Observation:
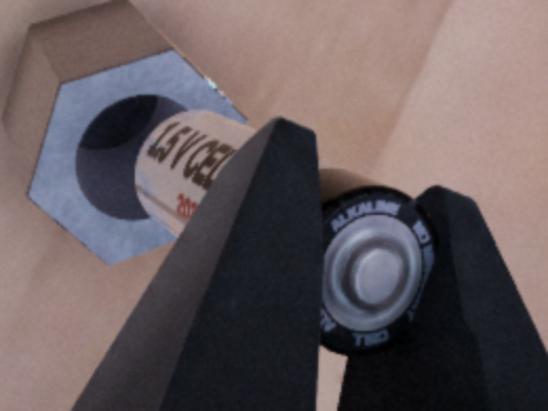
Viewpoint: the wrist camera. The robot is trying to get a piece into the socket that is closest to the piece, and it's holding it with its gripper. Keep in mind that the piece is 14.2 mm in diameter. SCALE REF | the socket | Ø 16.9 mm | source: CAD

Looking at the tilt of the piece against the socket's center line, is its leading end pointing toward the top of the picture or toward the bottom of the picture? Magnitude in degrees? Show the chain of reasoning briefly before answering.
Leading end at [191, 168]
50 mm back along its center line: [377, 275]
If it were straight, that would be at [333, 364]
The difference has a component of 75.8 px toward the top of the picture
At about 11.53 px/mm, that's 75.8 / 11.53 = 6.6 mm
Its rear end leans asin(6.6 / 50) = 8° that way, so its leading end points toward the bottom of the picture
=> Down, 8°
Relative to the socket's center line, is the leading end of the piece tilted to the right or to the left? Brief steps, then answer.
Leading end at [191, 168]
50 mm back along its center line: [377, 275]
If it were straight, that would be at [333, 364]
The difference has a component of 48.5 px to the right
At about 11.53 px/mm, that's 48.5 / 11.53 = 4.2 mm
Its rear end leans asin(4.2 / 50) = 5° that way, so its leading end points to the left
=> Left
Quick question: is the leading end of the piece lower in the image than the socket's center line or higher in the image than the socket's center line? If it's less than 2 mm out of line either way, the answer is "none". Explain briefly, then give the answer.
Leading end at [191, 168], socket at [141, 157]
Gap along the axis ≈ 16.2 mm
Pushed straight in, it lands at [163, 129]
Its miss has a component of 25.2 px toward the top of the picture
Scale that way ≈ 7.38 px/mm
Offset = 25.2 / 7.38 = 3.4 mm
=> Higher
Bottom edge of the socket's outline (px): [142, 219]
